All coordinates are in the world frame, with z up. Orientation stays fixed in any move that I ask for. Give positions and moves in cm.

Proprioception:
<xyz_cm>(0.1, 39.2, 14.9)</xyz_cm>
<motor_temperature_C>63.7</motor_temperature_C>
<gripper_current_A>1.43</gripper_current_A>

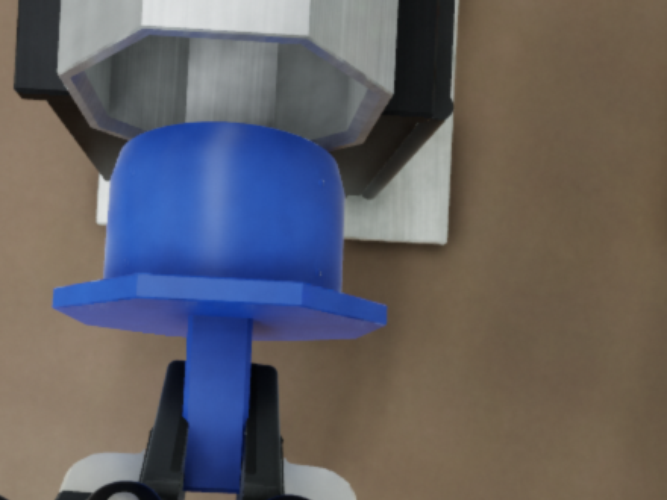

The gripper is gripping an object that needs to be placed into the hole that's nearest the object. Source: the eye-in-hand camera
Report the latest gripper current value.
1.43 A

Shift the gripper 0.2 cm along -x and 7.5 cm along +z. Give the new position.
(-0.1, 39.2, 22.4)
